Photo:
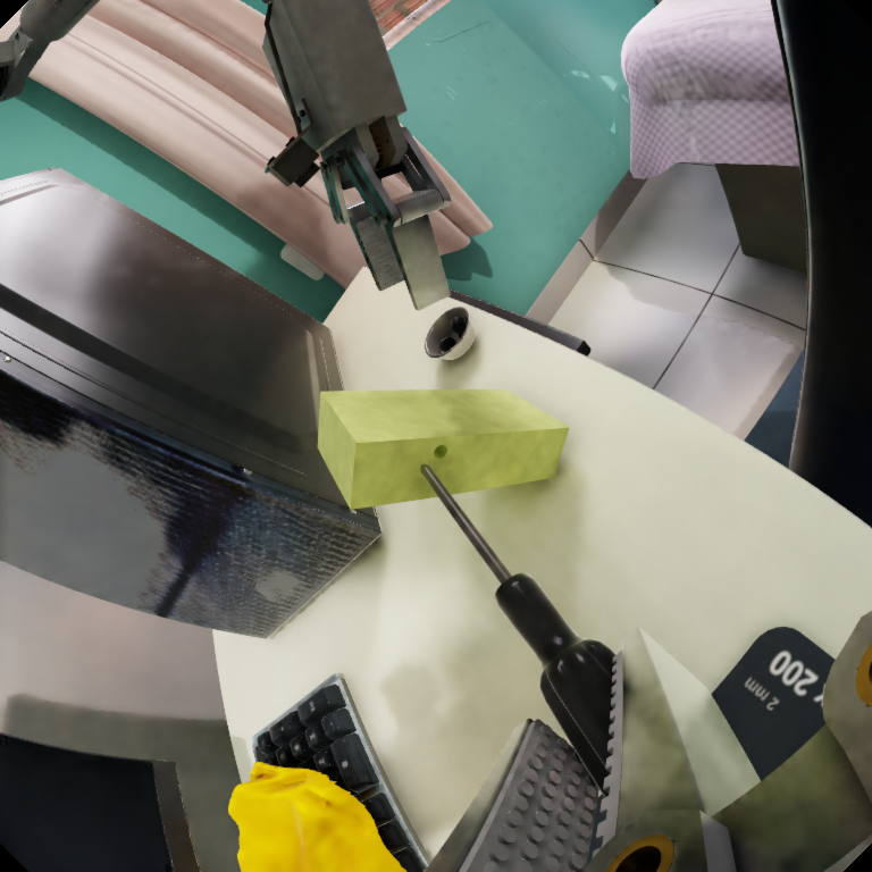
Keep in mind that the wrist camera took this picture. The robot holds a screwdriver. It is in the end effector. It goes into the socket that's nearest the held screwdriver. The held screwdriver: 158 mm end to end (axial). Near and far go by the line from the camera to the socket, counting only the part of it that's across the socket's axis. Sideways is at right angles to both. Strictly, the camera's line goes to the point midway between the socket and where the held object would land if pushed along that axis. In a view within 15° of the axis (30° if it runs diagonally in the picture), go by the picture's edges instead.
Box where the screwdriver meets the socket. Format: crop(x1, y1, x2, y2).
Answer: crop(350, 400, 470, 520)
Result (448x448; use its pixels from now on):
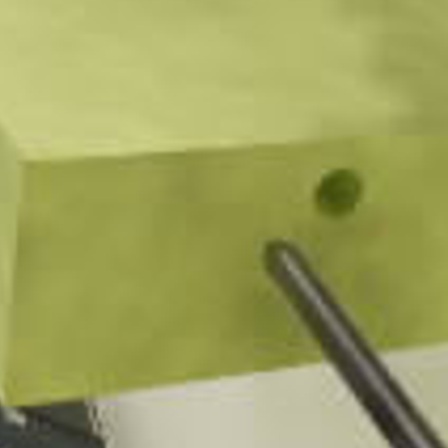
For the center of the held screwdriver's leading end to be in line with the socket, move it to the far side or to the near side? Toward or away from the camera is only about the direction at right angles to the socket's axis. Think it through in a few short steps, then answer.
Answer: Leading end at (257, 226), socket at (338, 193)
Gap along the axis ≈ 1.9 mm
Pushed straight in, it lands at (249, 217)
Its miss has a component of 45.9 px to the near side
Scale that way ≈ 7.46 px/mm
Offset = 45.9 / 7.46 = 6.2 mm
=> far side
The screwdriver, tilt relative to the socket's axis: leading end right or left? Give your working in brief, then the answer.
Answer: Leading end at (257, 226)
30 mm back along its center line: (390, 409)
If it were straight, that would be at (412, 393)
The difference has a component of 27.3 px left
At about 11.74 px/mm, that's 27.3 / 11.74 = 2.3 mm
Its tail end leans asin(2.3 / 30) = 4° that way, so its leading end points right
=> right
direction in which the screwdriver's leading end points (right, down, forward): [-0.41, -0.47, 0.78]
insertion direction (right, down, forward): [-0.47, -0.43, 0.77]
